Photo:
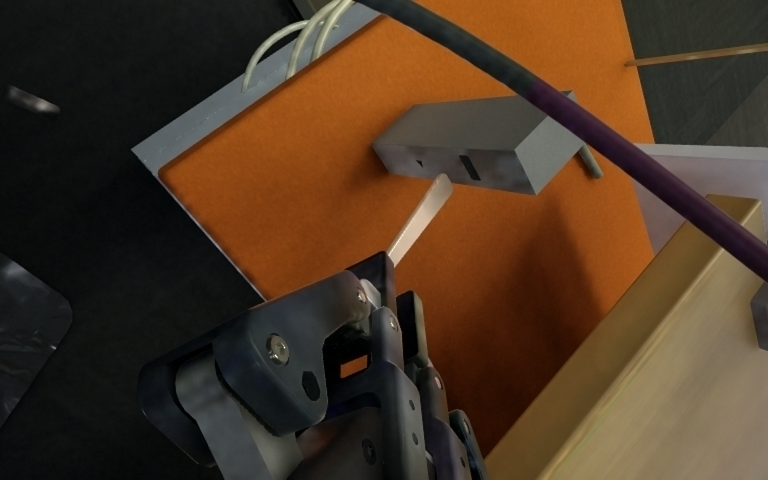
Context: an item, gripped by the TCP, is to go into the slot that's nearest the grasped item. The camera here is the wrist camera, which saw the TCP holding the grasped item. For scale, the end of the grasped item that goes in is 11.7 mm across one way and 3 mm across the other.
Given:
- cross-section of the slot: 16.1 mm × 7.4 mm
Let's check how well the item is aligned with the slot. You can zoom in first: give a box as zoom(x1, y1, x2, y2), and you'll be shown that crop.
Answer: zoom(360, 130, 490, 260)
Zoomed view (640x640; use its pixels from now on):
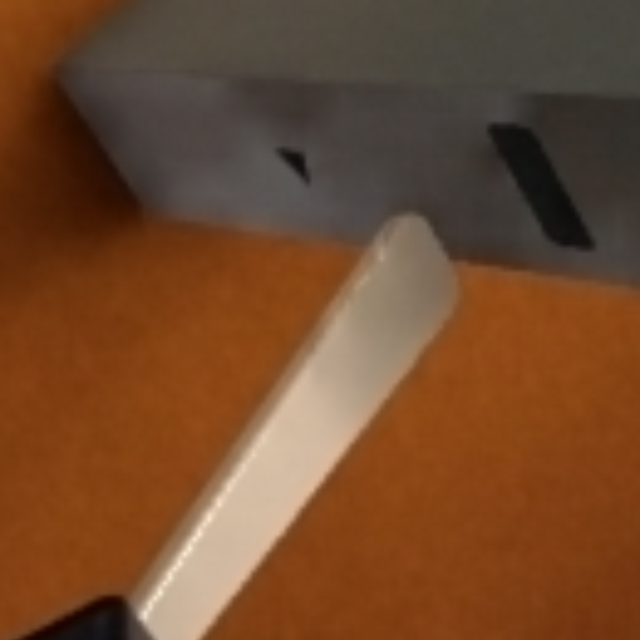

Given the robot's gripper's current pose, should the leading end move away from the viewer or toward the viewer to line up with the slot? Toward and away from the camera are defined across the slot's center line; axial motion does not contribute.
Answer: Toward

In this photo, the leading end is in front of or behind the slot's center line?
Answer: Behind

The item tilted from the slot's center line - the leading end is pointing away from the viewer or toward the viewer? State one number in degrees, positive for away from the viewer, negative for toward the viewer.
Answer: 18

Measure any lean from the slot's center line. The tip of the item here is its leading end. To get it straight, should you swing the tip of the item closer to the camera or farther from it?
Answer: closer

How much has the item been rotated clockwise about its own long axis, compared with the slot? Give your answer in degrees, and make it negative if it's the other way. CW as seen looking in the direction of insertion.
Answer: -1

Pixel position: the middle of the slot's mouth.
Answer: (541, 187)

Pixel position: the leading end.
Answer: (433, 248)

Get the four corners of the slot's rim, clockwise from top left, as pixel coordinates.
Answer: (482, 122), (530, 125), (599, 251), (551, 245)

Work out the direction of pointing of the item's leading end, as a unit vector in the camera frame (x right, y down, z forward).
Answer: [0.51, -0.67, 0.53]

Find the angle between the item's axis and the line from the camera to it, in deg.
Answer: 47

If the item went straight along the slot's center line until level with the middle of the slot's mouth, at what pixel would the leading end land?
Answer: (508, 174)

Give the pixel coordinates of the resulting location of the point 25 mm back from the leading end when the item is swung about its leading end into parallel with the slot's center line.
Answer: (267, 412)
